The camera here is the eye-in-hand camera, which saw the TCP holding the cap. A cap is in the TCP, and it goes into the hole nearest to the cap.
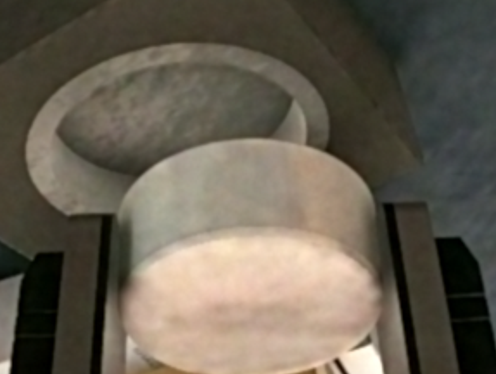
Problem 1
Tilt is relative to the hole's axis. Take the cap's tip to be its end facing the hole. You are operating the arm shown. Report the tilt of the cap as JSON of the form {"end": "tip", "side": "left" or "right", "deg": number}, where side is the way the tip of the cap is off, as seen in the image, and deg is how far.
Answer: {"end": "tip", "side": "right", "deg": 6}

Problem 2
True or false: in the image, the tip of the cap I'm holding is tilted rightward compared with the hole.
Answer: True

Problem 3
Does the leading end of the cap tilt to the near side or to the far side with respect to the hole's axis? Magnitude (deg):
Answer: Far side, 4°

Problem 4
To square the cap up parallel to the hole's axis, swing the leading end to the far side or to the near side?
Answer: Near side

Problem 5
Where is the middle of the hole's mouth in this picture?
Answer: [179, 150]

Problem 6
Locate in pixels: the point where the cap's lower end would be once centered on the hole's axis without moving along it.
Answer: [187, 216]

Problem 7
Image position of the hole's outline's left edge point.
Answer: [52, 171]

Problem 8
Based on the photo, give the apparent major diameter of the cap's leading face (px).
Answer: 258 px

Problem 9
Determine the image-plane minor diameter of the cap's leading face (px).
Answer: 158 px

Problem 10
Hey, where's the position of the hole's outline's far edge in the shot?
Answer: [192, 221]

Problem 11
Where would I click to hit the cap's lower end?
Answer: [246, 224]

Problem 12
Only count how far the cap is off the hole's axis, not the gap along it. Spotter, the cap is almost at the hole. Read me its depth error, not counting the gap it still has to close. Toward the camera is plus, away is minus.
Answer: -4.9 mm
